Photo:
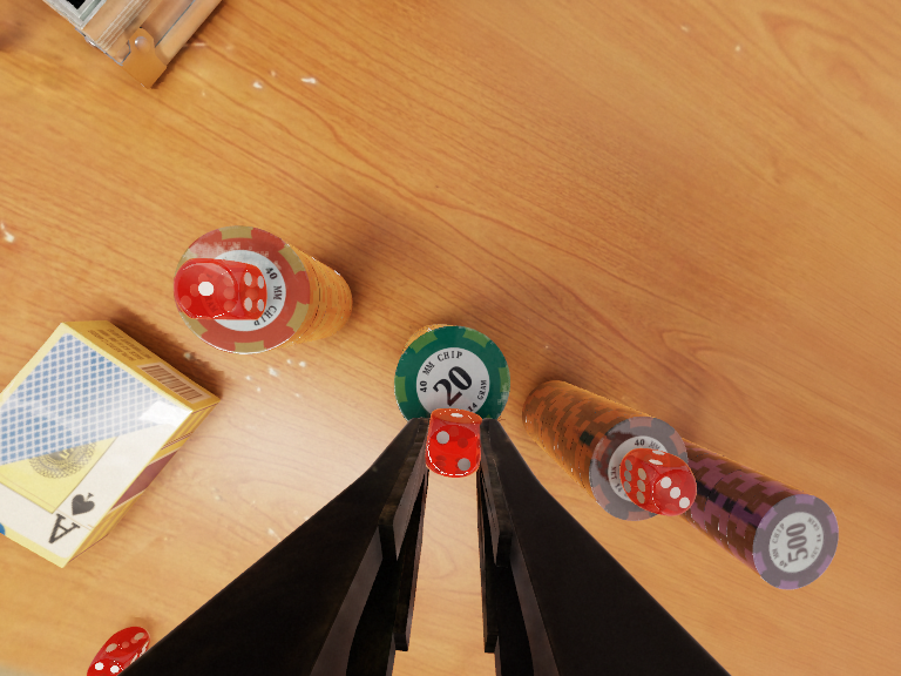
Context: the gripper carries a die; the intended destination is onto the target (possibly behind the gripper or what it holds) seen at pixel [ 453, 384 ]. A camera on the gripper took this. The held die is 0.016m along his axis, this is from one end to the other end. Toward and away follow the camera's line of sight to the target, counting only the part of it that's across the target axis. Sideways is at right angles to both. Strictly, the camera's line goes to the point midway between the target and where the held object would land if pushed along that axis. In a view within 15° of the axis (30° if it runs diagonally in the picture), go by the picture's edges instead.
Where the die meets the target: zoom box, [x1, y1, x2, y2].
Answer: [290, 190, 660, 560]
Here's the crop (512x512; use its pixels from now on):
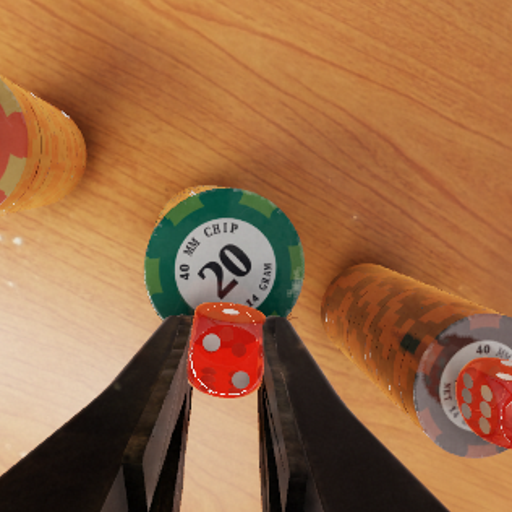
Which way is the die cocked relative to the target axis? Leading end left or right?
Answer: right
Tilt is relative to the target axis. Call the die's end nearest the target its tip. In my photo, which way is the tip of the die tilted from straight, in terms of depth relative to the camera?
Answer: Away from the camera
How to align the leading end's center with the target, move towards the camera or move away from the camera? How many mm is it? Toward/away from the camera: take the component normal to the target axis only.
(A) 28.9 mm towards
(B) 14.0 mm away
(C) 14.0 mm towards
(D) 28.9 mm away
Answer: C
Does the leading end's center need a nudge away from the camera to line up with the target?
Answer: no
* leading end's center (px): (226, 334)
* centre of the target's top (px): (226, 269)
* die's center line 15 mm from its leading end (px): (226, 359)
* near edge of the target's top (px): (193, 194)
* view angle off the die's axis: 20 degrees
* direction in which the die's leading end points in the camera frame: [0.02, -0.04, 1.00]
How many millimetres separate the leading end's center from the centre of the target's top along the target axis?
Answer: Can't tell exactly from nearly end-on: roughly 0 to 11 mm. A side view would settle it.
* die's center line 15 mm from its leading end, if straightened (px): (235, 360)
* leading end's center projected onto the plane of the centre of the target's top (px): (225, 330)
